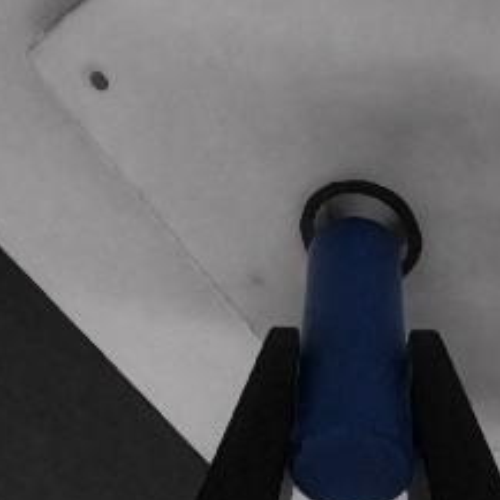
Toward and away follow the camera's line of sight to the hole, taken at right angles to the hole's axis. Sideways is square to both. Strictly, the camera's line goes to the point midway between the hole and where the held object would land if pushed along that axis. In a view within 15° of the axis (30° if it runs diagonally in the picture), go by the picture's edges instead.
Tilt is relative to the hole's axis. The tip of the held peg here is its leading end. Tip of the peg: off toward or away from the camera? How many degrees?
Away, 6°

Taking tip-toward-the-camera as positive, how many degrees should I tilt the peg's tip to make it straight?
6 degrees

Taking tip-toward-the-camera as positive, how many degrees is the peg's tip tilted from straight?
-6 degrees

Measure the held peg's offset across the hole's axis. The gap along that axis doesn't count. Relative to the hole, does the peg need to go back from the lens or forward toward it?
Forward toward the lens, 1.7 mm.

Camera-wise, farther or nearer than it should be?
Farther

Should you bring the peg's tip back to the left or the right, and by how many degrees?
The right, 13°

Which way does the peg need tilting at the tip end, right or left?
Right

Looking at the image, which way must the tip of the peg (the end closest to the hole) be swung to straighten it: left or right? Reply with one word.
right
